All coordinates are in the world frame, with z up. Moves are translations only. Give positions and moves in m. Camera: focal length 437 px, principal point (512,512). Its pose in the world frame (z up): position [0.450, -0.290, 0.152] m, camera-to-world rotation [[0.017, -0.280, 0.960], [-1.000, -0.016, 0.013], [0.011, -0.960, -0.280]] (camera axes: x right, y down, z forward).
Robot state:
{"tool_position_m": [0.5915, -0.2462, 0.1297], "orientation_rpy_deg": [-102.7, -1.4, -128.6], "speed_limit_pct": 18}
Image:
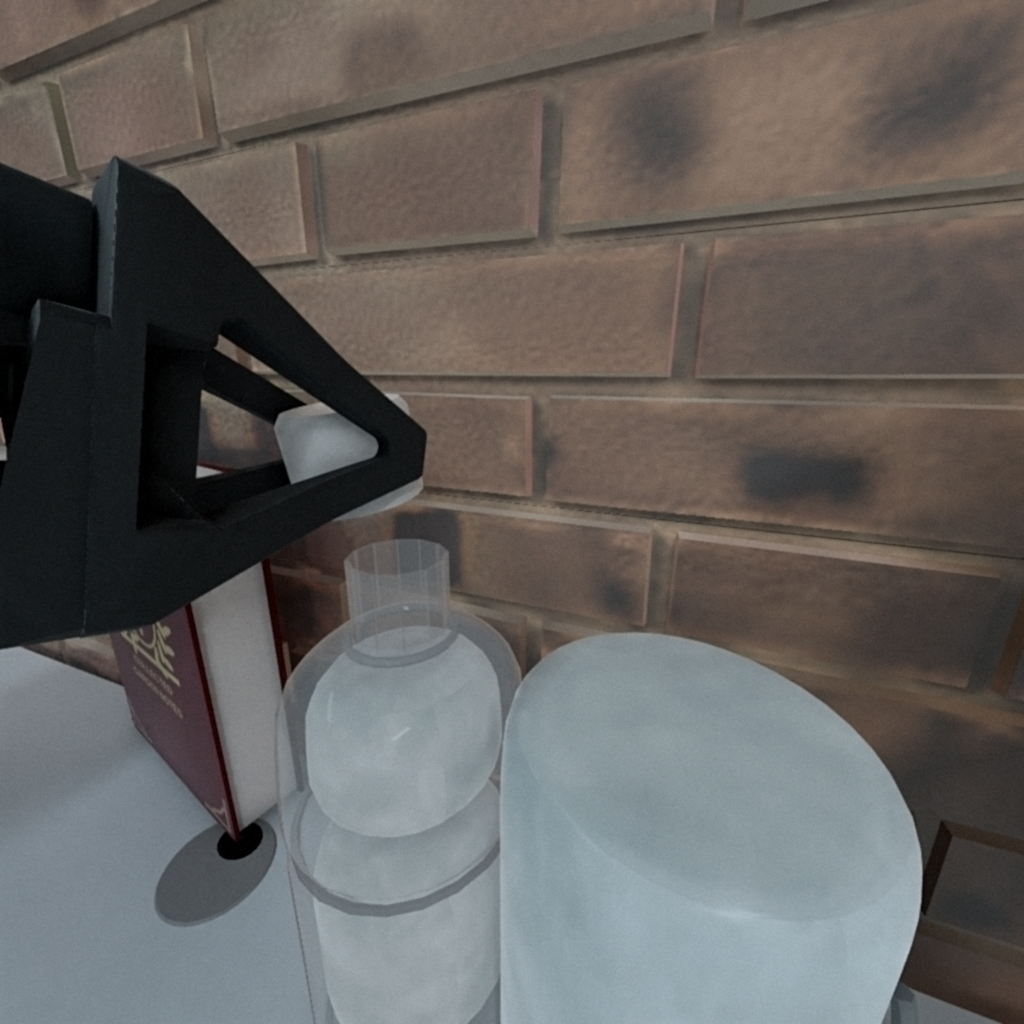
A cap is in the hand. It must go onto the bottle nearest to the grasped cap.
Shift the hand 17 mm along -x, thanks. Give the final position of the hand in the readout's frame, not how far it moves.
[0.5745, -0.2462, 0.1297]
